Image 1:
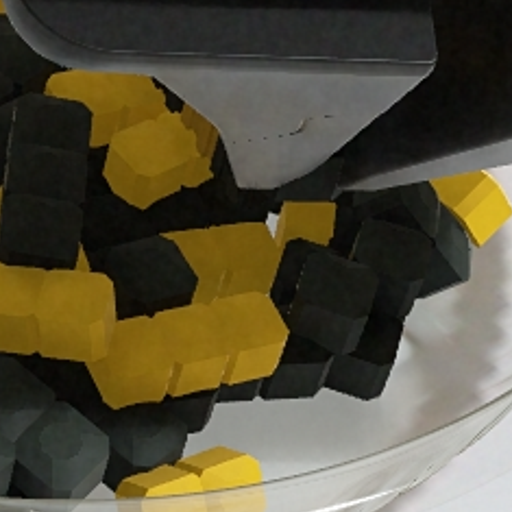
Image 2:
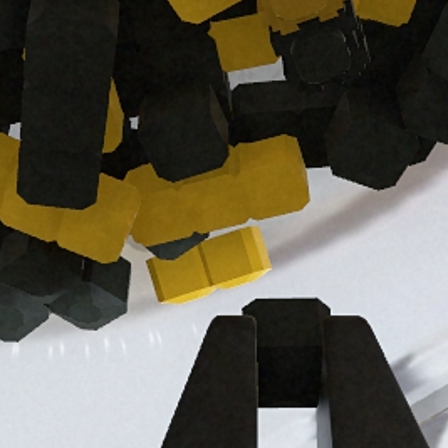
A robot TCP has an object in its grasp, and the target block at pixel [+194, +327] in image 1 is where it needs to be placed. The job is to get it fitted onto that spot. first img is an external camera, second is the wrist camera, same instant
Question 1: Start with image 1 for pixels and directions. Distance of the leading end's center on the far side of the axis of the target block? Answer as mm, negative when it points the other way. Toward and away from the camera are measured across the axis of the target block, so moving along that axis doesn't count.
+4.7

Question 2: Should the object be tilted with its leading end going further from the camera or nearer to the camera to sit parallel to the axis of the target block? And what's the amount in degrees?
1 degree nearer
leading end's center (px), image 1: [295, 170]
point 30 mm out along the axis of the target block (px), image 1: [254, 130]
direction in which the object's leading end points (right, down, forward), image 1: [-0.21, 0.60, 0.77]
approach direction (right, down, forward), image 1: [-0.24, 0.61, 0.76]
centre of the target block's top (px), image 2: [215, 209]
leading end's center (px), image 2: [285, 329]
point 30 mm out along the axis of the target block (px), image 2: [220, 408]
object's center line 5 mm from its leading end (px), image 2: [287, 366]
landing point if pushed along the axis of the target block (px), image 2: [272, 191]
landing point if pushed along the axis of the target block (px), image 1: [249, 311]

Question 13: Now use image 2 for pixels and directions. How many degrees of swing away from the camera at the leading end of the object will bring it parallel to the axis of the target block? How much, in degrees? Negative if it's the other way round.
0
